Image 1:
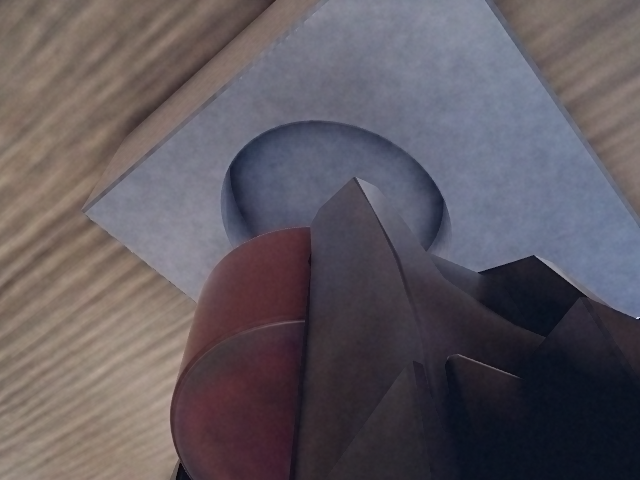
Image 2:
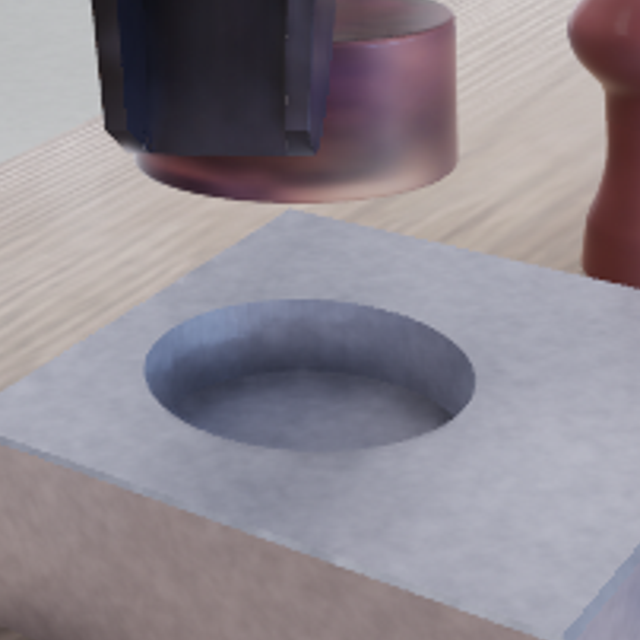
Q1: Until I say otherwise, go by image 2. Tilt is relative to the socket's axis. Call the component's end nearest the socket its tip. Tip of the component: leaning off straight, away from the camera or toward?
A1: Toward

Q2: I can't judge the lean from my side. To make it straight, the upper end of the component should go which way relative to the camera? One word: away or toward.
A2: toward

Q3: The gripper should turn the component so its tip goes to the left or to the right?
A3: So the tip goes to the right.

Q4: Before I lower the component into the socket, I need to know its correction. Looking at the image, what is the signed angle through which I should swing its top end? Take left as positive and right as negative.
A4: 2°

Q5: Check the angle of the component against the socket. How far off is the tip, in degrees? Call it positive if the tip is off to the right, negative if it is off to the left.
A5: -2°
